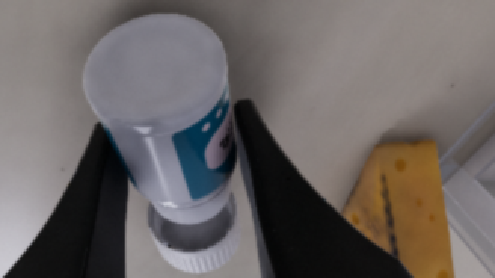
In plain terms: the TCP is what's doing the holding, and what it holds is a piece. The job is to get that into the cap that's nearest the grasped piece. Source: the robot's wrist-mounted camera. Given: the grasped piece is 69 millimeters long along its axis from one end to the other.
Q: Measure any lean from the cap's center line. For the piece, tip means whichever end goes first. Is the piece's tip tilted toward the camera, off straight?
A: No.

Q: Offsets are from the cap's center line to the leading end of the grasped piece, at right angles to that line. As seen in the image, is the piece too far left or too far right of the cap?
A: Too far right

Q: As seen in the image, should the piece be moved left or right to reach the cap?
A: Left

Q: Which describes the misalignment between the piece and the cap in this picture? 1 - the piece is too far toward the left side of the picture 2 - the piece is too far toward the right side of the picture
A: 2
